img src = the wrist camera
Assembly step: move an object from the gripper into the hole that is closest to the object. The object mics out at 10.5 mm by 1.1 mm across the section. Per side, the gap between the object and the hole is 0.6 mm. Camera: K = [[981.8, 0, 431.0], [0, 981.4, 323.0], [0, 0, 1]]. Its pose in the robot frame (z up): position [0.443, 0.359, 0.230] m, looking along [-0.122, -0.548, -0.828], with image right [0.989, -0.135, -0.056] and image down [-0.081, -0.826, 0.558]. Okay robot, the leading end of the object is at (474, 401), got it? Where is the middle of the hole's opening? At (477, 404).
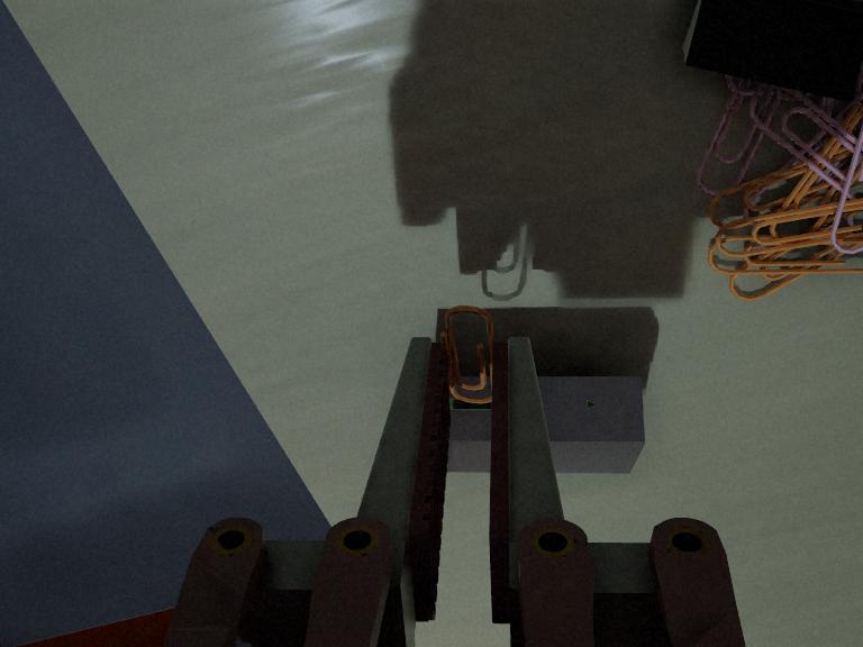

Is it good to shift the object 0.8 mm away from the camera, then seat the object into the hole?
No. Tilt the object's rear end 4° towards the camera, pivoting on its leading end. Twist it 6° counterclockwise, as seen from its rear end. Then make that move, and guide it straight in.
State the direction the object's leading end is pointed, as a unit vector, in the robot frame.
[-0.06, -0.86, -0.51]
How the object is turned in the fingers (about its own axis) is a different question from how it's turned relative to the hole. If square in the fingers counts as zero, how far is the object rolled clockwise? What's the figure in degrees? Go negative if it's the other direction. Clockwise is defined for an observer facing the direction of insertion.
+7
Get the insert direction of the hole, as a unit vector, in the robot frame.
[-0.07, -0.82, -0.57]
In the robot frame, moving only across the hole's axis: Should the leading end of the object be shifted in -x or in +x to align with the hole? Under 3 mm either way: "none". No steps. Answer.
none
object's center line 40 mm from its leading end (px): (465, 324)
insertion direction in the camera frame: [0.08, 0.36, 0.93]
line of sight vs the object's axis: 21°
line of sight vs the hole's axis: 17°
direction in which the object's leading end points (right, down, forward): [0.08, 0.43, 0.90]
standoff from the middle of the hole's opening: 5.2 mm
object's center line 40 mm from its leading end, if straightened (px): (466, 339)
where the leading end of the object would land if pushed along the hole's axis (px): (475, 407)
